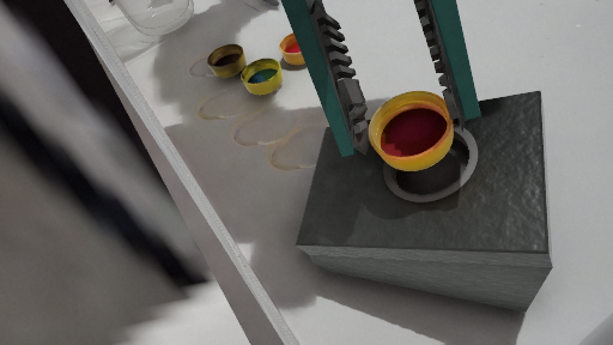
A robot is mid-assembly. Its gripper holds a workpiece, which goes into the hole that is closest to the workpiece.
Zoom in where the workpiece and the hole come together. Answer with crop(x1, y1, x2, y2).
crop(330, 90, 500, 260)
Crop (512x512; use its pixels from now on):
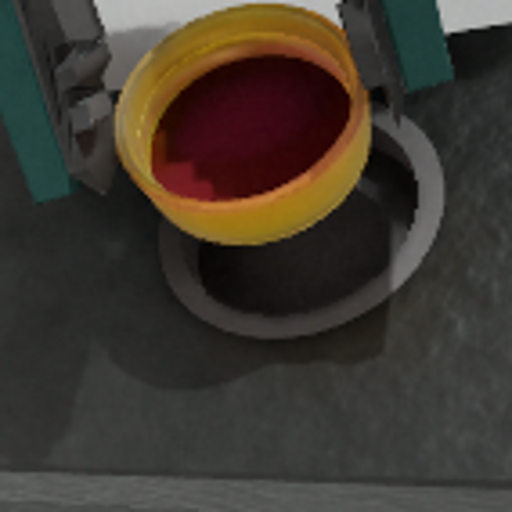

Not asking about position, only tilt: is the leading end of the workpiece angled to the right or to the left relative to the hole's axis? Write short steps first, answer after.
Leading end at x=255, y=152
10 mm back along its center line: x=234, y=102
If it were straight, that would be at x=224, y=100
The difference has a component of 8.2 px to the right
At about 9.71 px/mm, that's 8.2 / 9.71 = 0.8 mm
Its rear end leans asin(0.8 / 10) = 5° that way, so its leading end points to the left
=> left

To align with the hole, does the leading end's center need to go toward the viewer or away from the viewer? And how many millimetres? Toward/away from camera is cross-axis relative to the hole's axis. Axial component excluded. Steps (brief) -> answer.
Leading end at x=255, y=152, hole at x=292, y=210
Gap along the axis ≈ 9.8 mm
Pushed straight in, it lands at x=283, y=198
Its miss has a component of 15.0 px away from the viewer
Scale that way ≈ 6.73 px/mm
Offset = 15.0 / 6.73 = 2.2 mm
=> 2.2 mm toward

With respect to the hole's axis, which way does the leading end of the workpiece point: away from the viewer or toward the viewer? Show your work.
Leading end at x=255, y=152
10 mm back along its center line: x=234, y=102
If it were straight, that would be at x=224, y=100
The difference has a component of 6.3 px toward the viewer
At about 6.8 px/mm, that's 6.3 / 6.8 = 0.9 mm
Its rear end leans asin(0.9 / 10) = 5° that way, so its leading end points away from the viewer
=> away
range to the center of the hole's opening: 14.4 cm
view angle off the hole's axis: 37°
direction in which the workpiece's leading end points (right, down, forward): [0.44, 0.47, 0.76]
